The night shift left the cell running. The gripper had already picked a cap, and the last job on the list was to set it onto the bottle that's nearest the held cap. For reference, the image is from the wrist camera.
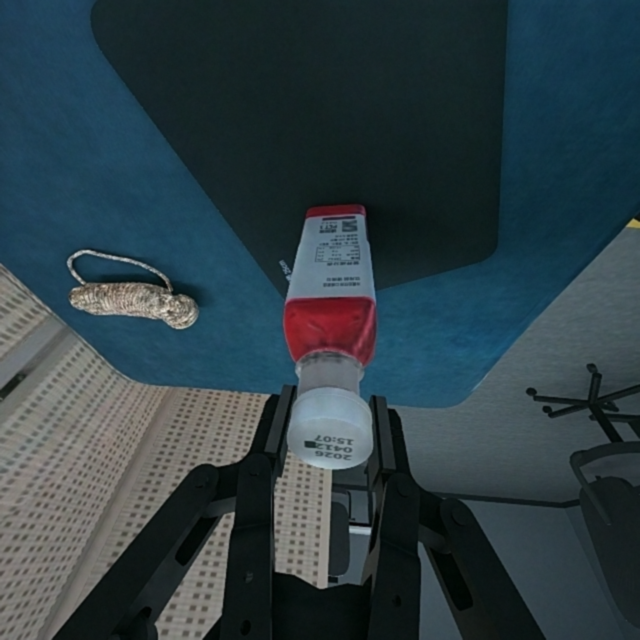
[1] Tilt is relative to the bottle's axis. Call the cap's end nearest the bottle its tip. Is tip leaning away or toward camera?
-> away
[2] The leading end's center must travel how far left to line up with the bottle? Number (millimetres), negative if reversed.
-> 2.1
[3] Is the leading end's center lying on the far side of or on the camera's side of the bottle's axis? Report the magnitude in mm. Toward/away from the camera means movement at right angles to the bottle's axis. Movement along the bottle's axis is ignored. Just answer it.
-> 2.5 mm to the camera's side
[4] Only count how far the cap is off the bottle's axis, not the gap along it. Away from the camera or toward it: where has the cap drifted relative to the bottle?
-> Toward it
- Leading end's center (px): (331, 415)
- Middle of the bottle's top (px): (328, 399)
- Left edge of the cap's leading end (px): (292, 411)
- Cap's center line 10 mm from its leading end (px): (330, 432)
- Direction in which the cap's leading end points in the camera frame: [0.10, -0.53, 0.84]
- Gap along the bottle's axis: 9.2 mm
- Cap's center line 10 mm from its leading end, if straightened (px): (330, 435)
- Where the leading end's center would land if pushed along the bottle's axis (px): (332, 398)
